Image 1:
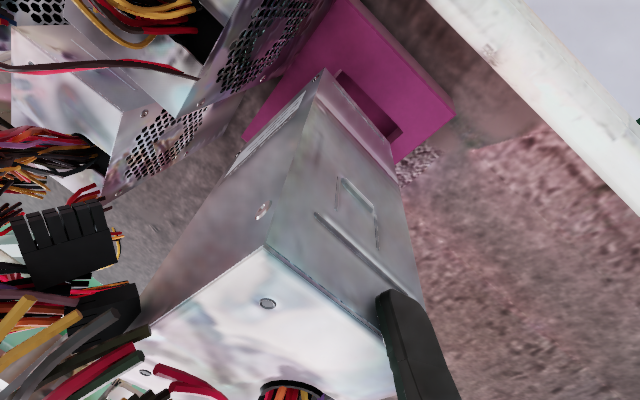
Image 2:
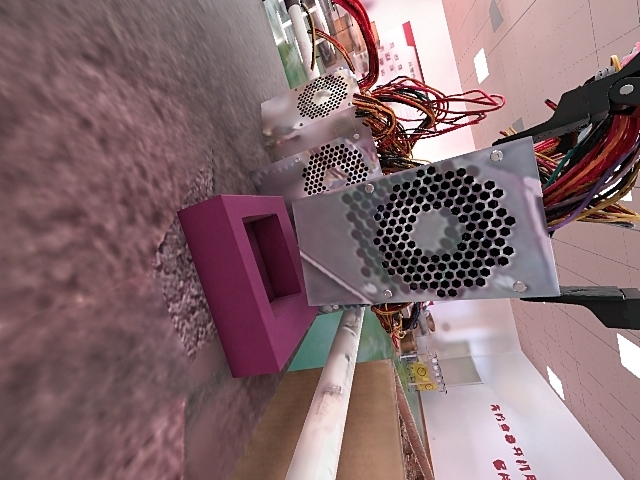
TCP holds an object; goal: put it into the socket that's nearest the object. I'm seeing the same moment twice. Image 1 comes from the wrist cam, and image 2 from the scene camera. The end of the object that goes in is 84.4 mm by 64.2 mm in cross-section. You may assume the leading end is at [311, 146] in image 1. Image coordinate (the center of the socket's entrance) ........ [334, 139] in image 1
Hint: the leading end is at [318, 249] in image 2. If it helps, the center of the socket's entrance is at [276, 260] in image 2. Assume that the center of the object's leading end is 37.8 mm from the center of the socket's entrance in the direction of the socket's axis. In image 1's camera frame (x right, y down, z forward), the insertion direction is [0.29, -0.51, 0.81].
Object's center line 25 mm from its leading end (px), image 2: [344, 245]
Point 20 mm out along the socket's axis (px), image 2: [296, 254]
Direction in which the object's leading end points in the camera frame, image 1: [0.09, -0.58, 0.81]
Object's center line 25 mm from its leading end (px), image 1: [307, 164]
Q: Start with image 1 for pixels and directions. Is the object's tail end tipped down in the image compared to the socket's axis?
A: Yes
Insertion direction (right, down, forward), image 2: [-0.92, 0.26, 0.29]
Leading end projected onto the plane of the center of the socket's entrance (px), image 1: [326, 129]
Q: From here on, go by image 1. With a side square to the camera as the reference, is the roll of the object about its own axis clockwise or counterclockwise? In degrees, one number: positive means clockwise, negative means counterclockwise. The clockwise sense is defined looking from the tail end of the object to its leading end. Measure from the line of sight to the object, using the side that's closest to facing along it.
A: 33
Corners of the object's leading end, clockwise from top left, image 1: [239, 150], [324, 66], [389, 142], [302, 206]
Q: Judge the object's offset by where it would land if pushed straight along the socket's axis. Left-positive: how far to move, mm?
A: -6.8 mm
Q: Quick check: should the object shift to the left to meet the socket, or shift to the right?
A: It should shift to the right.
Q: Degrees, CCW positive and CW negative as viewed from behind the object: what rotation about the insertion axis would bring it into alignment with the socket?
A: 7°
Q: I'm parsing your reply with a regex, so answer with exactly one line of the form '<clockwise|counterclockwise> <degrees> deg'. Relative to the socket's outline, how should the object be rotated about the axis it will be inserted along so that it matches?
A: counterclockwise 7 deg
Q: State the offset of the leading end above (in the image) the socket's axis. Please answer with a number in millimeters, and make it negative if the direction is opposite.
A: 8.0
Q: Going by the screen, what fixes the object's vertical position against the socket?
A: Bring it lower
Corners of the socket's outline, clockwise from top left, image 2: [241, 217], [276, 212], [302, 292], [275, 321]
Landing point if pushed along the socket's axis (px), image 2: [281, 259]
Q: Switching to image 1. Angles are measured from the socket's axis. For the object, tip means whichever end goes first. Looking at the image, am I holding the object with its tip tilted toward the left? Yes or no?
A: Yes
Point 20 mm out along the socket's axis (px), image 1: [328, 149]
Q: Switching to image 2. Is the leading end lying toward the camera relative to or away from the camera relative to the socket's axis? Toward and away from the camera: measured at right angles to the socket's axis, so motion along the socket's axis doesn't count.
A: Away
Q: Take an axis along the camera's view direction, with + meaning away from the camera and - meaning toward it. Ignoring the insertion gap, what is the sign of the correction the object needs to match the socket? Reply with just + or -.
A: -
